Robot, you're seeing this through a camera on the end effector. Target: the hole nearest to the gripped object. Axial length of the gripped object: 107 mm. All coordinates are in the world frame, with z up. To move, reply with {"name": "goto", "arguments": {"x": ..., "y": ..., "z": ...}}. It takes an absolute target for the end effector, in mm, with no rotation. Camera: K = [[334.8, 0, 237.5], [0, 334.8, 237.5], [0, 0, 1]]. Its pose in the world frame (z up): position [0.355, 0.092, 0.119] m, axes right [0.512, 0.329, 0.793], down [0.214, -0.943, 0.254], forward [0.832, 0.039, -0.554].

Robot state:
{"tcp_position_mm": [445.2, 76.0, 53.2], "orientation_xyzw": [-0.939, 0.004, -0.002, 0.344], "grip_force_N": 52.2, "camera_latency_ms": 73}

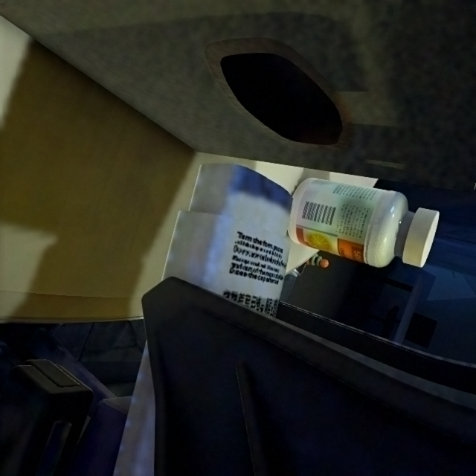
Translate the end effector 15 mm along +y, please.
{"name": "goto", "arguments": {"x": 445.2, "y": 91.0, "z": 53.2}}
